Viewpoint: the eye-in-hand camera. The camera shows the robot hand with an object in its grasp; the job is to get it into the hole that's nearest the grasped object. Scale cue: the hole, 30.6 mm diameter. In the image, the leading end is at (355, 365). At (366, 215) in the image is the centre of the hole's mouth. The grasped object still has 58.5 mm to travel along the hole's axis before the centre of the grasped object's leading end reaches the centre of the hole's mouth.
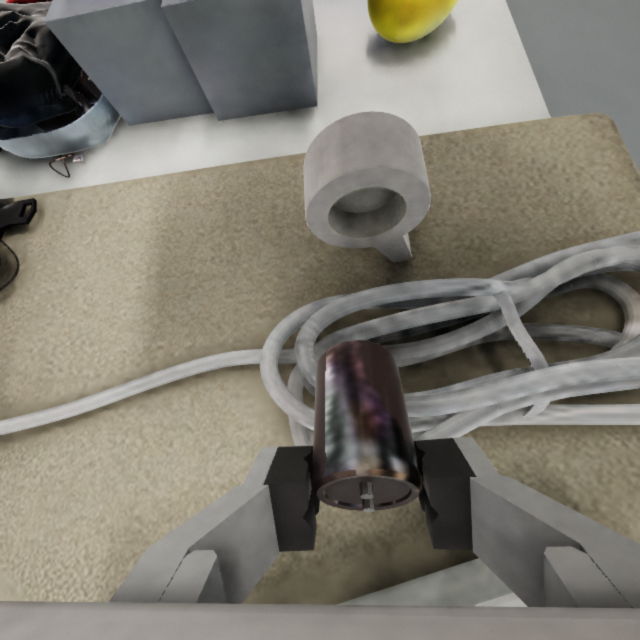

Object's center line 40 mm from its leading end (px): (366, 491)
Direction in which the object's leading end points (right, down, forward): [0.02, -0.67, 0.74]
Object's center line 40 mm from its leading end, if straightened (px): (366, 495)
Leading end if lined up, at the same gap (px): (382, 362)
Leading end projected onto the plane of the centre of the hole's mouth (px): (344, 222)
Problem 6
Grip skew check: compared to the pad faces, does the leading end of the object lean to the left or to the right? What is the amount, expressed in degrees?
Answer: 0 degrees
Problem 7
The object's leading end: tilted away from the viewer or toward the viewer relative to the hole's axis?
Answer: Away
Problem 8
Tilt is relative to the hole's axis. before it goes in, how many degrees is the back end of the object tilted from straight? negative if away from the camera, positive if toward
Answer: +30°
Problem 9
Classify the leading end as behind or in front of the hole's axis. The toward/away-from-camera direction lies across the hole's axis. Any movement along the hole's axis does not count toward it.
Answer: Behind
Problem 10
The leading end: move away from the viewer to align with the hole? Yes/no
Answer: No
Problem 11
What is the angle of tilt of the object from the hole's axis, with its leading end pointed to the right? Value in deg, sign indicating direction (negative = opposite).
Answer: -1
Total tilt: 30 degrees
